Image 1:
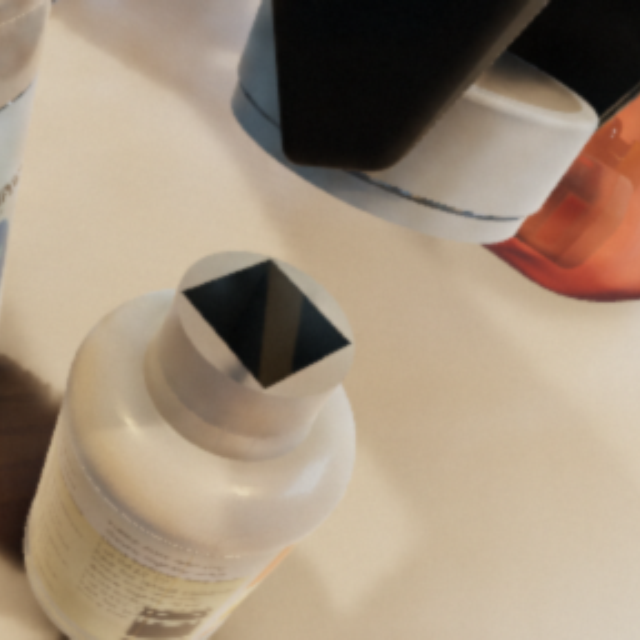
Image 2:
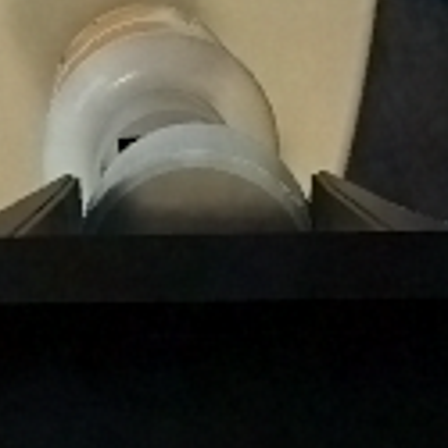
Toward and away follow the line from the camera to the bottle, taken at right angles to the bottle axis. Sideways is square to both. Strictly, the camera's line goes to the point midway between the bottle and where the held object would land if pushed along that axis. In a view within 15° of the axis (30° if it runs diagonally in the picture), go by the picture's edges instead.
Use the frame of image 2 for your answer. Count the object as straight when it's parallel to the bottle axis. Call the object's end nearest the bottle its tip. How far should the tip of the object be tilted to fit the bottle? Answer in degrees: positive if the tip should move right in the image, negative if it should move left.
-9°
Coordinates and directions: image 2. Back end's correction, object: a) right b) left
a
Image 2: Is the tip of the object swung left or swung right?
It's swung right.
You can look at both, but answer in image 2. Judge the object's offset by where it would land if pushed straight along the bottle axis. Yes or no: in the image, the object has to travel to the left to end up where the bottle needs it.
Yes
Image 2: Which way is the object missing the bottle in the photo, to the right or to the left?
It's missing it to the right.
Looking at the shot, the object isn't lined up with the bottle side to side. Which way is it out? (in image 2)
Right
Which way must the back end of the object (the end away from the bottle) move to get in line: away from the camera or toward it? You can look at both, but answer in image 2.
Toward it
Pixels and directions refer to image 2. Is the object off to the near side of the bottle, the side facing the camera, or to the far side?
near
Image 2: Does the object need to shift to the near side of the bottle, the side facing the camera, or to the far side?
far
